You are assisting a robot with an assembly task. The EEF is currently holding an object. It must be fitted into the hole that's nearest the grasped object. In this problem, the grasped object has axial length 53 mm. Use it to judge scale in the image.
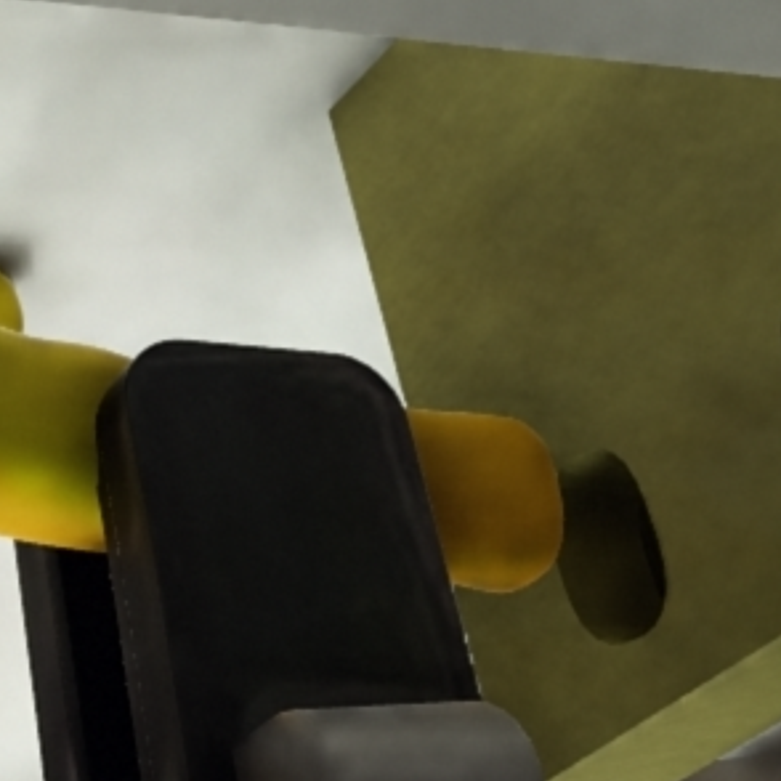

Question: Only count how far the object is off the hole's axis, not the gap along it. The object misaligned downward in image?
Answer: No
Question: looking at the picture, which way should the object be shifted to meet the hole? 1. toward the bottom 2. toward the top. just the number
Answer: 1
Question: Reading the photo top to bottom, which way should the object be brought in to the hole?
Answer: Toward the bottom
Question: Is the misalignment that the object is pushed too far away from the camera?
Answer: No
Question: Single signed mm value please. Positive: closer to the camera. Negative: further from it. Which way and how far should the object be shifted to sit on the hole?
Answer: -3.5
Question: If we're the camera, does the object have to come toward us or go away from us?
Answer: away from us
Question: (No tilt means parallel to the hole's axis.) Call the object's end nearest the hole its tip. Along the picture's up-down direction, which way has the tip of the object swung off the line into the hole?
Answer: Downward
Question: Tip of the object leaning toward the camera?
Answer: Yes
